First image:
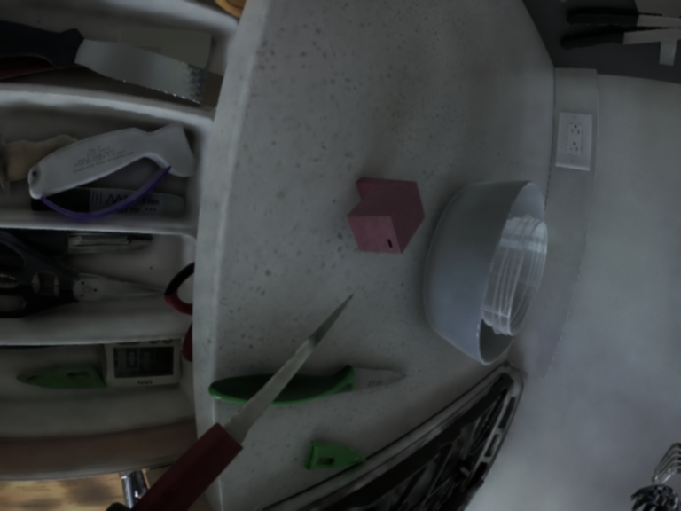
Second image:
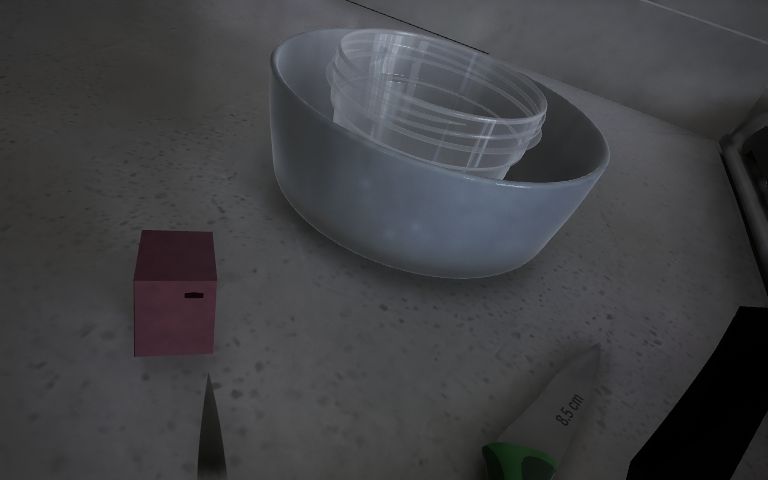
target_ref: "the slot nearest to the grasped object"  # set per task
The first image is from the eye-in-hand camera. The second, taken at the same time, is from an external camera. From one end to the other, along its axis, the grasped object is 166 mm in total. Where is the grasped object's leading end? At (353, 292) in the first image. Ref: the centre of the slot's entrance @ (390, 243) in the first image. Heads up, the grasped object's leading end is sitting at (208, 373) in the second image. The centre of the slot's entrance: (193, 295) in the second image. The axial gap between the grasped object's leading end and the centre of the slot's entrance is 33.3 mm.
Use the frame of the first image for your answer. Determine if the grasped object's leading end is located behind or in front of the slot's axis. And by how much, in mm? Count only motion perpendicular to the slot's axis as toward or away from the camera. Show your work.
The first image: leading end at (353, 292), slot at (390, 243)
The second image: leading end at (208, 373), slot at (193, 295)
Let g be the gap along the axis, d the offset away from the first image's camera, and s the offset to the right in the first image
s ≈ -0.2 mm
In the first image it looks 26.8 mm out along the axis: 0.71 g + 0.7 d = 26.8
In the second image it looks 3.0 mm across the axis (right is positive): 0.7 d + 0.71 s = 3.0
Solving: g = 33.3 mm, d = 4.5 mm
Final answer: behind, 4.5 mm
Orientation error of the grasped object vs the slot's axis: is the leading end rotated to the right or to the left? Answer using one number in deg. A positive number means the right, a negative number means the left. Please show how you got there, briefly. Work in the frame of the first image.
Leading end at (353, 292)
50 mm back along its center line: (280, 380)
If it were straight, that would be at (286, 383)
The difference has a component of 6.6 px to the left
At about 2.71 px/mm, that's 6.6 / 2.71 = 2.4 mm
Its tail end leans asin(2.4 / 50) = 3° that way, so its leading end points to the right
Final answer: 3
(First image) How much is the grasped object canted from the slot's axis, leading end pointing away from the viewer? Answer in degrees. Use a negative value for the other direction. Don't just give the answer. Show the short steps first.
If it were straight, the grasped object would be seen about 56° from end-on
It's seen about 58° from end-on
Its tail end leans 58 - 56 = 2° away from the viewer, so its leading end points toward the viewer
Final answer: -2
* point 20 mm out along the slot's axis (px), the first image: (371, 269)
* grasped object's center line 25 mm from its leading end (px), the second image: (211, 453)
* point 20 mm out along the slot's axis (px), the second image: (194, 333)
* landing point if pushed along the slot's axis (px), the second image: (204, 304)
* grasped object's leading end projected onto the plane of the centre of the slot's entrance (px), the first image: (386, 248)
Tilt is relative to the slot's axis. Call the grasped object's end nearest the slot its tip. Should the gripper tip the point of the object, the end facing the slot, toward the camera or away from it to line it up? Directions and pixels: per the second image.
Away from it
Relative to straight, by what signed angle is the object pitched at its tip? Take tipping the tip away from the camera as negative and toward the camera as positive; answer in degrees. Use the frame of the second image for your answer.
+3°
